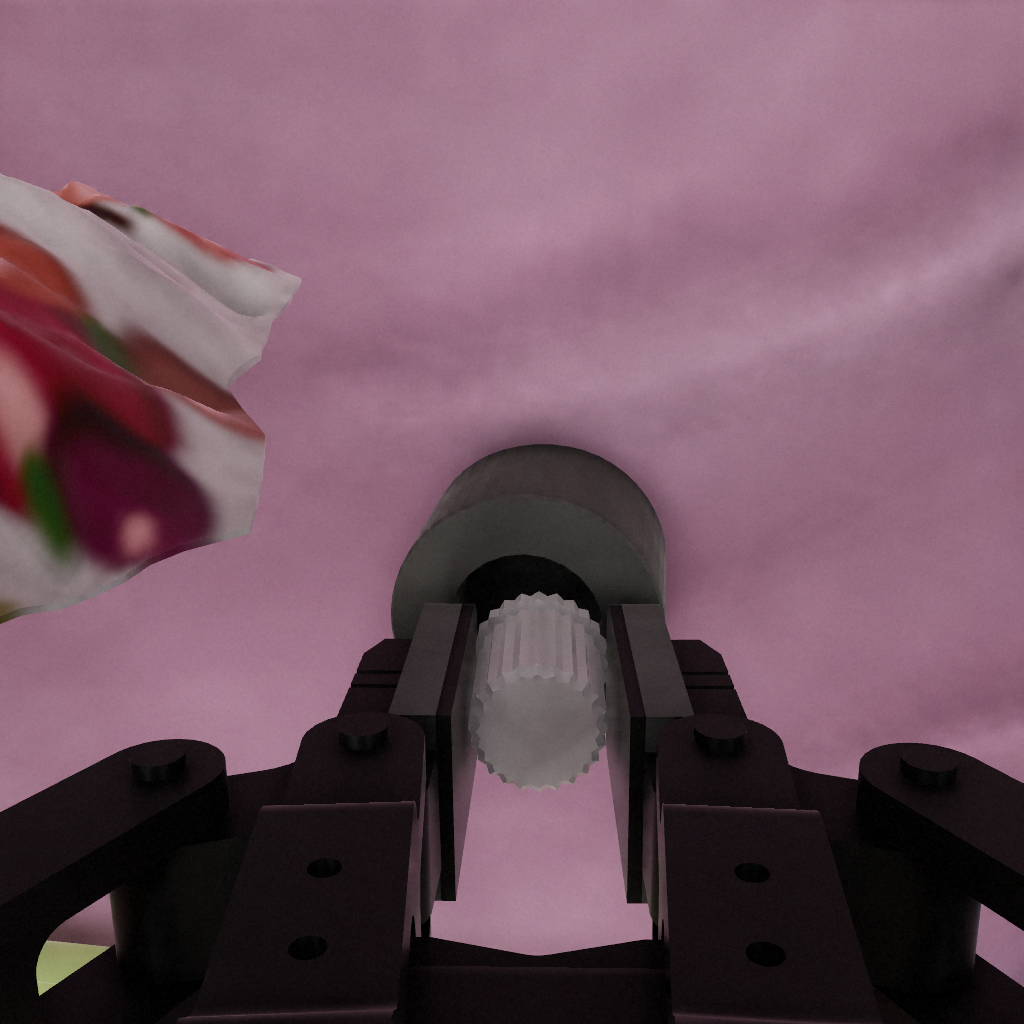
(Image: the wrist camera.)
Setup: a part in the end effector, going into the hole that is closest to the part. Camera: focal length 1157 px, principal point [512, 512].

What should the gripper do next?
Tilt the part's back end 5° left and 5° away from the camera, pivoting on its leading end. Move the part 2.9 mm left and 1.4 mm toward the camera. Then guide it straight in.

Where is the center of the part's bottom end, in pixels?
[539, 656]

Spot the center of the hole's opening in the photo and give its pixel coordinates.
[525, 626]

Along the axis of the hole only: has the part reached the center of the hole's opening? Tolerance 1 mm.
no

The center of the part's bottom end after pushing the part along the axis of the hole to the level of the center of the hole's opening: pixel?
[543, 641]
